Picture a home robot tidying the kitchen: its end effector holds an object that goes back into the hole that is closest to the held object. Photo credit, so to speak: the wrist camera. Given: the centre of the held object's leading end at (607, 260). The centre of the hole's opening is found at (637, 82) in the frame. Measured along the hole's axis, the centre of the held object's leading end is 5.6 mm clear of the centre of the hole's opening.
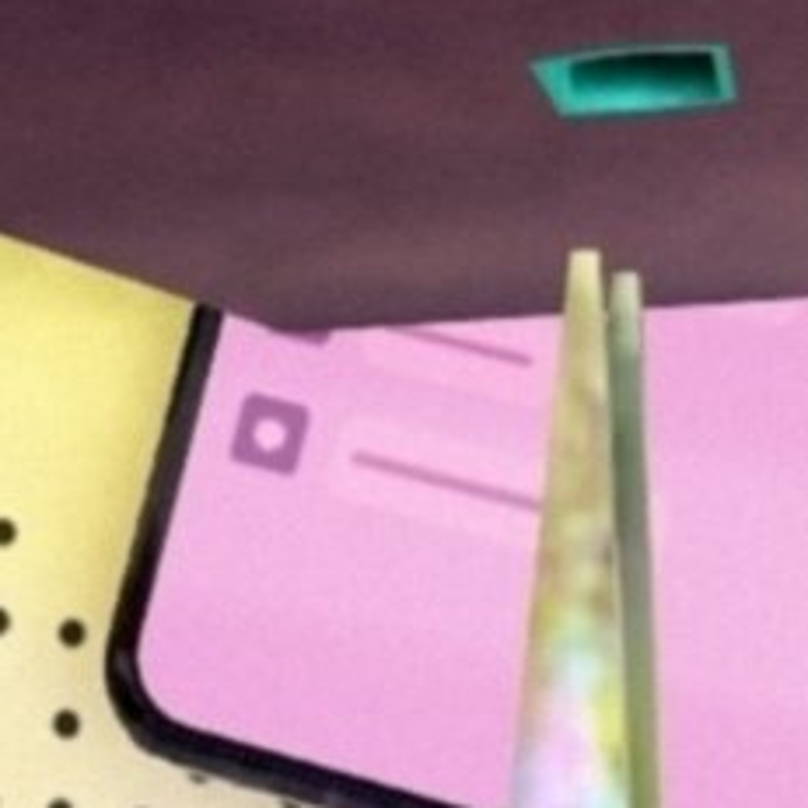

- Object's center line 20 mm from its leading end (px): (590, 690)
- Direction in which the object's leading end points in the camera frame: [0.04, -1.00, 0.07]
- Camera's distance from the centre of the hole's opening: 6.6 cm
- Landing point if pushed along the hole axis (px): (601, 143)
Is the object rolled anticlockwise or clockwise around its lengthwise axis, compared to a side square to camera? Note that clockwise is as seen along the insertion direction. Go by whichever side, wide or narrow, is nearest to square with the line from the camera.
Anticlockwise
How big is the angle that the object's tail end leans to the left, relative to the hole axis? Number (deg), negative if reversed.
5
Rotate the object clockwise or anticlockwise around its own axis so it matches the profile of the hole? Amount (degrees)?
Clockwise, 13°
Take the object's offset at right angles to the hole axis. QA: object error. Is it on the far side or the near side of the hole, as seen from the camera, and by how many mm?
Far side, 10.0 mm
